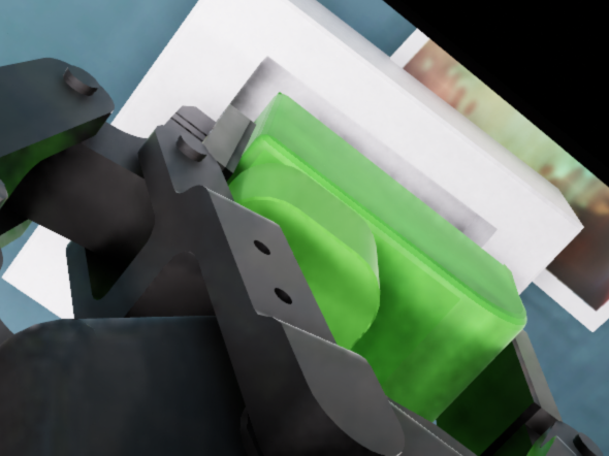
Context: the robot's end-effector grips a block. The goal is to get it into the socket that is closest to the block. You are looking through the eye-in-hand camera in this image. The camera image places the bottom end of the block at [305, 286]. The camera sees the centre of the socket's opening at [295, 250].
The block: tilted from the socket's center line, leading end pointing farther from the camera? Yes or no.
Yes
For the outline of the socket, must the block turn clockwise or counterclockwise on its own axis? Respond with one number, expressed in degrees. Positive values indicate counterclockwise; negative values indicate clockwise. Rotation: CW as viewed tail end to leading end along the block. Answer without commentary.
0.6
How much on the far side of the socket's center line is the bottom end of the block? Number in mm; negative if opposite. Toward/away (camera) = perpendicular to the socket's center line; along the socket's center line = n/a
2.8
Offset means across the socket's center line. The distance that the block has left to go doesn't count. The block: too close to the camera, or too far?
Too far
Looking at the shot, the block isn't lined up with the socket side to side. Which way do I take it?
Left
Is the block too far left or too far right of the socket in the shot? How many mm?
Right, 3.2 mm
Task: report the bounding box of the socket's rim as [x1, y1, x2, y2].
[103, 54, 498, 420]
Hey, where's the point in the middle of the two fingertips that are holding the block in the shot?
[347, 256]
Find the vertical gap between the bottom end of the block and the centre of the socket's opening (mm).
12.4 mm
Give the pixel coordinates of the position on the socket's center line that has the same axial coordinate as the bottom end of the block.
[292, 273]
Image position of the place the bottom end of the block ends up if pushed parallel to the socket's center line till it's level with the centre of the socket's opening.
[308, 262]
